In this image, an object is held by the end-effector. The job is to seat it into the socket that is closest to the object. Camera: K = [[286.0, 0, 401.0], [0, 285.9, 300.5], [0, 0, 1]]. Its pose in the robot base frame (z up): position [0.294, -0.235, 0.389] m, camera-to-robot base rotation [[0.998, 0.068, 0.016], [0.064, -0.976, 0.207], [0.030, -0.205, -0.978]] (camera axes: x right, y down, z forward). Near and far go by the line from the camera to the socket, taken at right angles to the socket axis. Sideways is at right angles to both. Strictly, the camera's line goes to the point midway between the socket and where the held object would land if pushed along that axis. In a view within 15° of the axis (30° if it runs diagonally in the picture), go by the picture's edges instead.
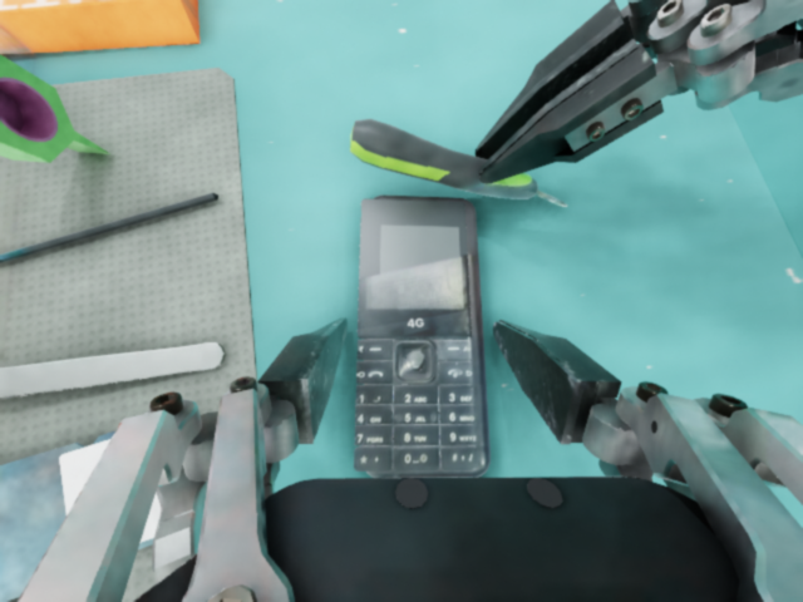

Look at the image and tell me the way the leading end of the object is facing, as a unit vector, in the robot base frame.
[-0.97, 0.05, 0.25]

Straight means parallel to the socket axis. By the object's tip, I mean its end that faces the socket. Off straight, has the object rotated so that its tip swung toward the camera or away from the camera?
Toward the camera

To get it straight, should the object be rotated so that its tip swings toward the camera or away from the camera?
Away from the camera

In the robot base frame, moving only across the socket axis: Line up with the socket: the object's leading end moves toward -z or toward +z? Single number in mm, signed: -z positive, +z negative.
0

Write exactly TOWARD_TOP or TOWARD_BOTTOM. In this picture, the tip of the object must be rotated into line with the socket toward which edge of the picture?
TOWARD_BOTTOM

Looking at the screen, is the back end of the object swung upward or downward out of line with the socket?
downward

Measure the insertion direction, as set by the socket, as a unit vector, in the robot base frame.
[-1.00, 0.00, 0.00]
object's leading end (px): x=350, y=135
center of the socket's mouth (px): x=26, y=111
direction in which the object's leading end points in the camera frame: [-0.95, -0.17, -0.25]
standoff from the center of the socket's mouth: 135 mm
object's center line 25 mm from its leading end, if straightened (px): x=408, y=140
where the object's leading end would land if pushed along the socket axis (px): x=27, y=110
